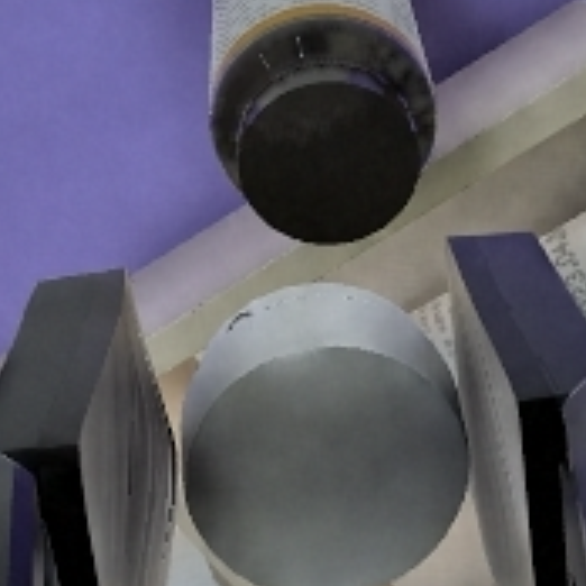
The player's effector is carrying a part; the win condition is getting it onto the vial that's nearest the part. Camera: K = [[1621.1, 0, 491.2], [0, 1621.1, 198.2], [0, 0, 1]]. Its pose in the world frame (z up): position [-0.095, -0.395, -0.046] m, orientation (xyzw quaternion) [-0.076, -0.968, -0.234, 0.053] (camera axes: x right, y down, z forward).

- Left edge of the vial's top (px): (237, 174)

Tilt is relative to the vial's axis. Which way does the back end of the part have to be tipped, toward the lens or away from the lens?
Away from the lens

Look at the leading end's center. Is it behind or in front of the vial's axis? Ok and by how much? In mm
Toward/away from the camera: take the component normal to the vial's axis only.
4.0 mm behind

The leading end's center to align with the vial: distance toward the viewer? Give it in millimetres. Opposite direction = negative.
4.0
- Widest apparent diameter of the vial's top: 183 px
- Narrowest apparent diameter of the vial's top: 162 px

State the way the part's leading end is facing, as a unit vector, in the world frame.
[0.04, 0.14, -0.99]
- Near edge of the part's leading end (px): (306, 282)
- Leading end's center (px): (318, 399)

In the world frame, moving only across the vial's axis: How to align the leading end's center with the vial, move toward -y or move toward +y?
-y
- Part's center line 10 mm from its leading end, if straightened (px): (324, 472)
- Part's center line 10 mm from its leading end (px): (326, 455)

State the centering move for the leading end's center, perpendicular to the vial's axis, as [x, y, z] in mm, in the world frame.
[-3.3, -3.8, 0.0]
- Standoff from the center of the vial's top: 35.7 mm
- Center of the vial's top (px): (329, 165)
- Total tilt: 8 deg
